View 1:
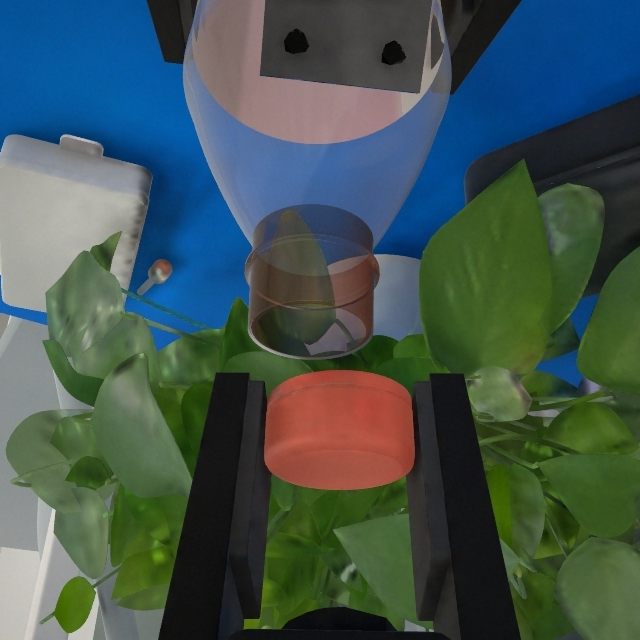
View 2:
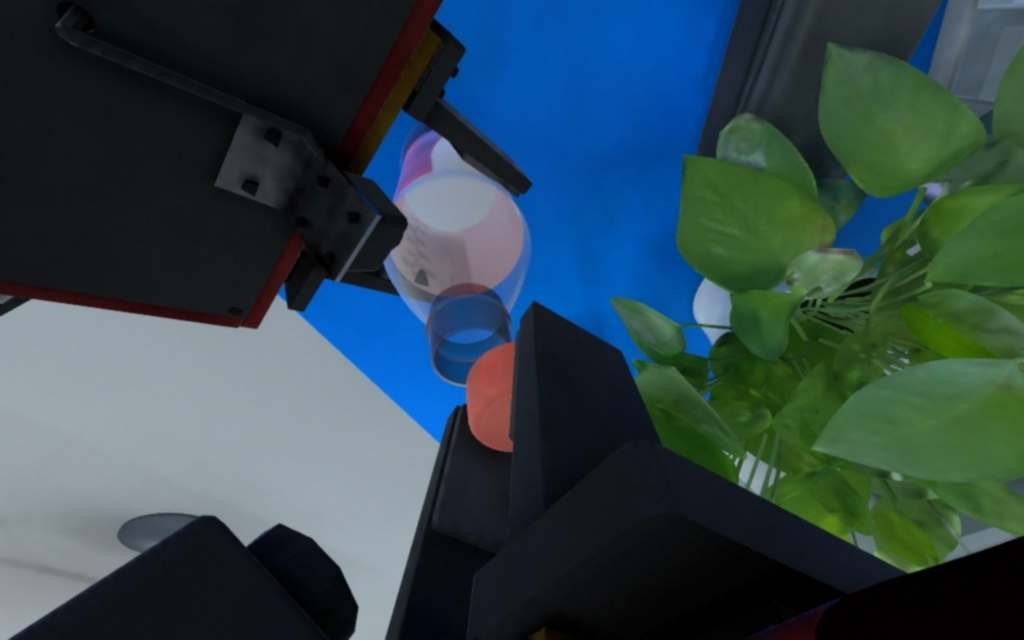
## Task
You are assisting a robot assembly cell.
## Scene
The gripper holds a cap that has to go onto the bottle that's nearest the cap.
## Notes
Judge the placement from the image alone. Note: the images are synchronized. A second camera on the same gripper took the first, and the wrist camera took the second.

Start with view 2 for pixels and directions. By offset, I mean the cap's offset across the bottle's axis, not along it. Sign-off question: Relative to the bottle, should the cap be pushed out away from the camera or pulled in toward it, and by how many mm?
In toward the camera, 2 mm

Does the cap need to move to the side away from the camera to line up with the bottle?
No

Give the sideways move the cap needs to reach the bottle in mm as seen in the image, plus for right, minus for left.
-12 mm

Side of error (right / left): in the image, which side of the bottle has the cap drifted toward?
Right
